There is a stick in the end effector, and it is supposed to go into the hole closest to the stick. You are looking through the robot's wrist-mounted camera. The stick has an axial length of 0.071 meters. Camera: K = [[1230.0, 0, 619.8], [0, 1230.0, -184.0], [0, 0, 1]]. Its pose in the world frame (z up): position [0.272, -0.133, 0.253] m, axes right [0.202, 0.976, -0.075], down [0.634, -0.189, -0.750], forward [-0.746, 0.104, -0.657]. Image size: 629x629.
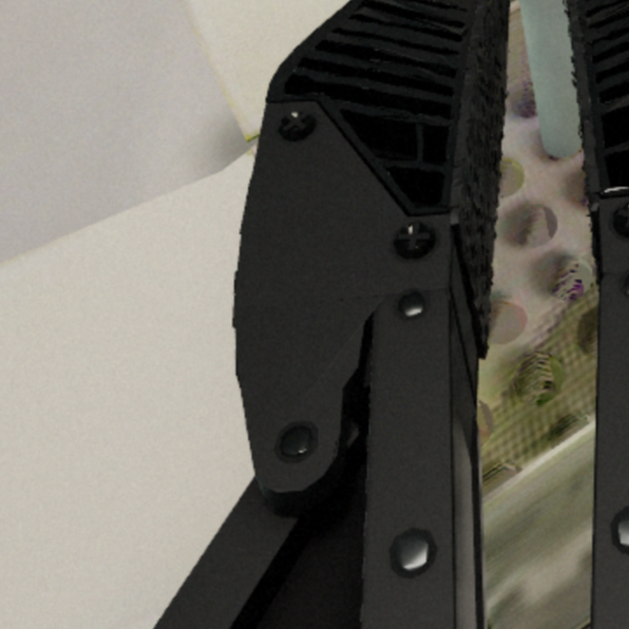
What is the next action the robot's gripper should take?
It's lined up and straight, so push it straight in.
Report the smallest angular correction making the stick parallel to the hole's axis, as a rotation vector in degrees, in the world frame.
[2, -1, 0]
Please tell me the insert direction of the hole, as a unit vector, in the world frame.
[0.00, 0.00, -1.00]
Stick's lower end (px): (562, 141)
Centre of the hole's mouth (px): (562, 142)
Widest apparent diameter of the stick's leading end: 40 px
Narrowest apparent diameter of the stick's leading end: 34 px
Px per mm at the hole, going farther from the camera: 4.3
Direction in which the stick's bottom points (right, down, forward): [0.05, 0.75, 0.66]
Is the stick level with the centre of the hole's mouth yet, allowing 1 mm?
Yes
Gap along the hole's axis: 1 mm
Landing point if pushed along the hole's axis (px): (562, 143)
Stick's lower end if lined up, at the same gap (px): (562, 140)
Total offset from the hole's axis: 0 mm
